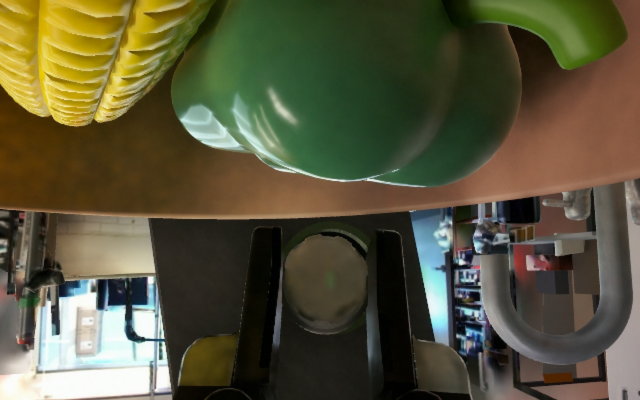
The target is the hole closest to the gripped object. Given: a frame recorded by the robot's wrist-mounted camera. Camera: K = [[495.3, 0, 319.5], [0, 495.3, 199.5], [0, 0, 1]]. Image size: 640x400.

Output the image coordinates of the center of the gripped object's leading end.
[324, 285]
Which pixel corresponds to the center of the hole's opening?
[331, 277]
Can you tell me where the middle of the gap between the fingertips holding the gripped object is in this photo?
[324, 243]
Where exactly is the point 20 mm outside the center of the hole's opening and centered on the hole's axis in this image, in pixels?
[333, 280]
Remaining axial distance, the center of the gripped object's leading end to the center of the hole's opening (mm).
Can't tell exactly when looking along the axis: roughly 0 to 15 mm. A side view would help.
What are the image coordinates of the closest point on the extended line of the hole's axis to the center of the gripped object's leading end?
[332, 278]
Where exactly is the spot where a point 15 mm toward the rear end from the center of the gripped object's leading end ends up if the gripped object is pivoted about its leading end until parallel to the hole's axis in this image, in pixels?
[325, 289]
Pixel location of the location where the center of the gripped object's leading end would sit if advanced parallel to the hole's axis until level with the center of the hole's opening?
[324, 284]
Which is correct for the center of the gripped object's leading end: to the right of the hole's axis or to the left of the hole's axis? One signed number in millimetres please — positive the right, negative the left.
-2.1
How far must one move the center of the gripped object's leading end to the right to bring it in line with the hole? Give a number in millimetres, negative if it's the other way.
2.1
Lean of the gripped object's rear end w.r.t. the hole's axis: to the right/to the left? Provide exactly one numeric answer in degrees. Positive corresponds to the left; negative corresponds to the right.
1
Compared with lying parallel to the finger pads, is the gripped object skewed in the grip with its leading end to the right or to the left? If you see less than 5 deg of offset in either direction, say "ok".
ok
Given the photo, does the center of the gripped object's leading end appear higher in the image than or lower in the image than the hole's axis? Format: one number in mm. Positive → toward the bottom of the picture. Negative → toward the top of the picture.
2.0
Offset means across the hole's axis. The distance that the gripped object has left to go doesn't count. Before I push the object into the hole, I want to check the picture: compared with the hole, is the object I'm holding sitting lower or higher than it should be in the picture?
lower
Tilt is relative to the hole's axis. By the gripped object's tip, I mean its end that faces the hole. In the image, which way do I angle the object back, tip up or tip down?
Tip up
